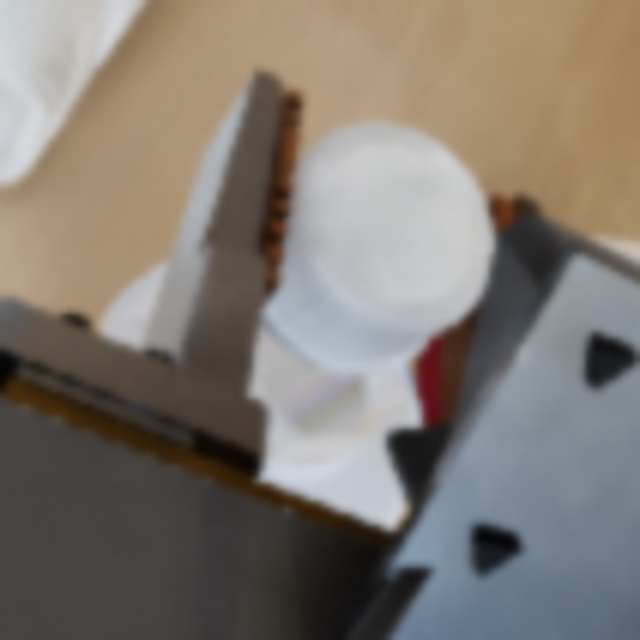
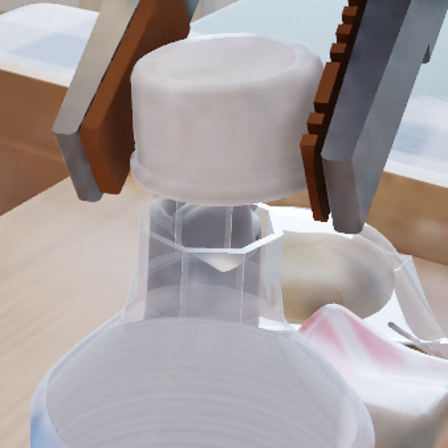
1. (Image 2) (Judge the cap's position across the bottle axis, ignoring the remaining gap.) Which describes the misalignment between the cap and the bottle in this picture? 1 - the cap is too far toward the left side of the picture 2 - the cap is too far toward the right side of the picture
2
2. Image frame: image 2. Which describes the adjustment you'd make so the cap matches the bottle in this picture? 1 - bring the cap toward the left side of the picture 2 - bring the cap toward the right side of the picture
1
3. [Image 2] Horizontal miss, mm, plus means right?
3 mm
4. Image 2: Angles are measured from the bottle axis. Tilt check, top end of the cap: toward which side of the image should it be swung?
Right
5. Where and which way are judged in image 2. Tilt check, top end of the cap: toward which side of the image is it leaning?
Left
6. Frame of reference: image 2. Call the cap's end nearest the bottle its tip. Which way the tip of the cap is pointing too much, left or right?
It points too much to the right.
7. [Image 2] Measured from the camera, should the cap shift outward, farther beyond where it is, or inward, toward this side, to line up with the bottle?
Outward
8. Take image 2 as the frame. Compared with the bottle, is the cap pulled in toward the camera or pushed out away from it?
Pulled in
